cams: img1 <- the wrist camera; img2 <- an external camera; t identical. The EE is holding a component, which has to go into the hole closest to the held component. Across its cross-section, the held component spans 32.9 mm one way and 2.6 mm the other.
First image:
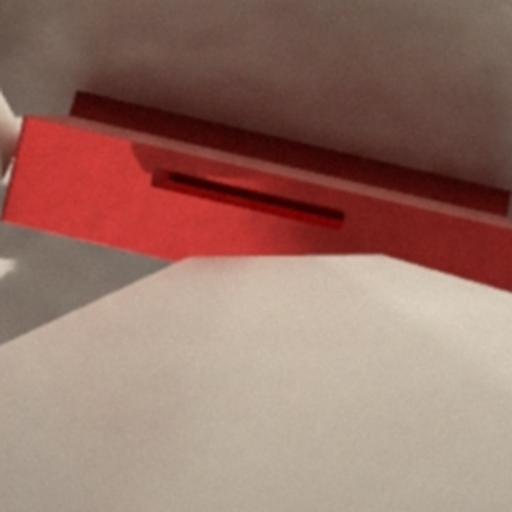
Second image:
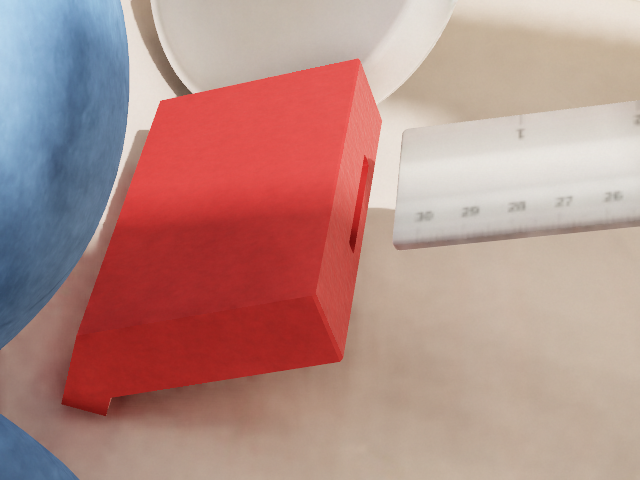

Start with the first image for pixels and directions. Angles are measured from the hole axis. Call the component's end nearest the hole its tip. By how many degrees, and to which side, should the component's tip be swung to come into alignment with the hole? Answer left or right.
3 degrees, right
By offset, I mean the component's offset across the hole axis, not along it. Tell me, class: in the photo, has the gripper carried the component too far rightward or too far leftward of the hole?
It has carried it too far rightward.
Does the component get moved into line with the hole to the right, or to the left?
left
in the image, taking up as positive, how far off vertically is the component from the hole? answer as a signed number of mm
-10.1 mm
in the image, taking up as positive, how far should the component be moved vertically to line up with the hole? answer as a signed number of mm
+10.1 mm
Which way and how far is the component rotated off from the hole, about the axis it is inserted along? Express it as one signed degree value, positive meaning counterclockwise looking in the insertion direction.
+14°
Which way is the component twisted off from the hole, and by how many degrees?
Counterclockwise, 14°
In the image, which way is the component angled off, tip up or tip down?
Tip down
